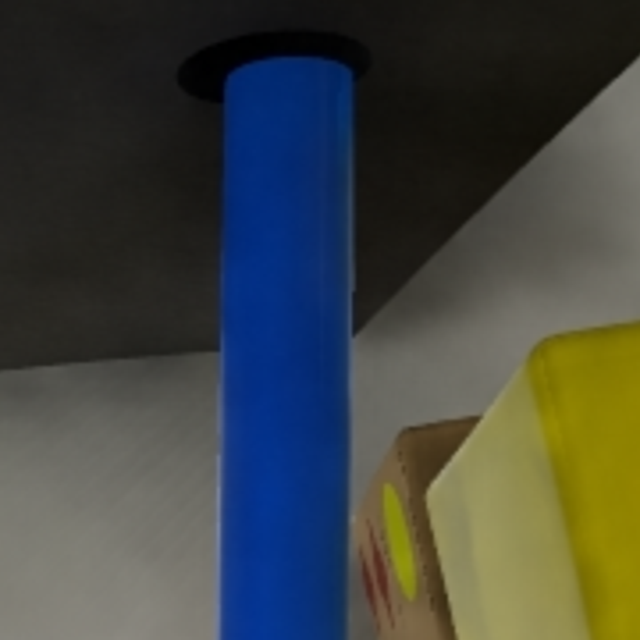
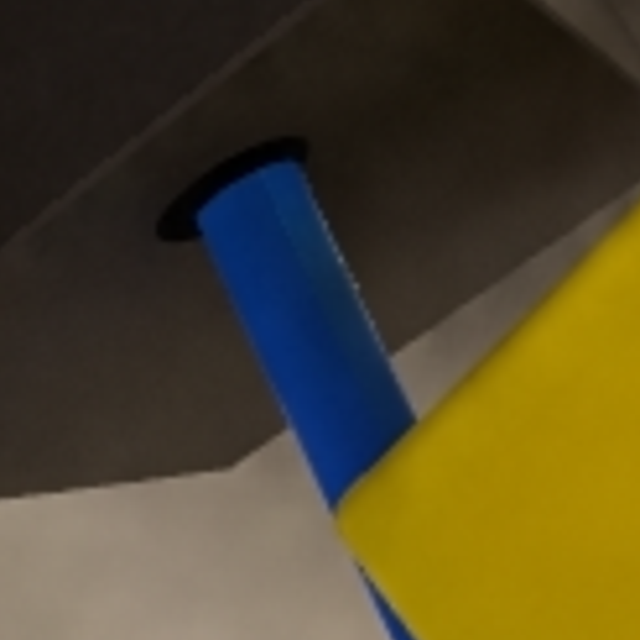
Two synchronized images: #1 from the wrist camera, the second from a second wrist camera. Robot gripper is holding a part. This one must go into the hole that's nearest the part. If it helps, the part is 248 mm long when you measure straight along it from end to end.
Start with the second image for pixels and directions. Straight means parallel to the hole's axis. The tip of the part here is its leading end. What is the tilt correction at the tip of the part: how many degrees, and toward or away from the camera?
4° away from the camera
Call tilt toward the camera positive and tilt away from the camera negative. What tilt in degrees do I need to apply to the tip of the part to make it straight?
-4°
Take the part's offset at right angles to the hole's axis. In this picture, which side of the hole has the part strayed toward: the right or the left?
It has strayed toward the right.
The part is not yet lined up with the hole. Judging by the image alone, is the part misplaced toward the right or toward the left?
Toward the right
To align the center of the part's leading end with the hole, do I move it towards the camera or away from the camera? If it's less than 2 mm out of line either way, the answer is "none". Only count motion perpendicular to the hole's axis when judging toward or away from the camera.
none
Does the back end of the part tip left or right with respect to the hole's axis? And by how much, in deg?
5 degrees left
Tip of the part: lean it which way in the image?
Left
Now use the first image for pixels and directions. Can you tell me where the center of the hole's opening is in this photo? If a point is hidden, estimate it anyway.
[274, 69]
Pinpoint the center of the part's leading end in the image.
[289, 75]
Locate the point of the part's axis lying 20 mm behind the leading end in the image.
[290, 364]
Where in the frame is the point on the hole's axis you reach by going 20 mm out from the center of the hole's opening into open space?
[310, 353]
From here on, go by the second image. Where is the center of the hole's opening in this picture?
[233, 190]
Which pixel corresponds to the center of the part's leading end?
[245, 190]
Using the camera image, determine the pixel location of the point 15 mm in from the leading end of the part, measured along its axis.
[339, 386]
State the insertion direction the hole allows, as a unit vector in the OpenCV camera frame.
[-0.52, -0.83, 0.21]
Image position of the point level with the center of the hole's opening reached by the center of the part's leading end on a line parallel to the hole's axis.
[241, 183]
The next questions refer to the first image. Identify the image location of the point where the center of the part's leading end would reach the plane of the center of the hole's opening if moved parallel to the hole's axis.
[288, 68]
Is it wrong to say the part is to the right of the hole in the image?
No
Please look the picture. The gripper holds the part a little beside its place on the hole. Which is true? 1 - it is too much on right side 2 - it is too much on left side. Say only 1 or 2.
1
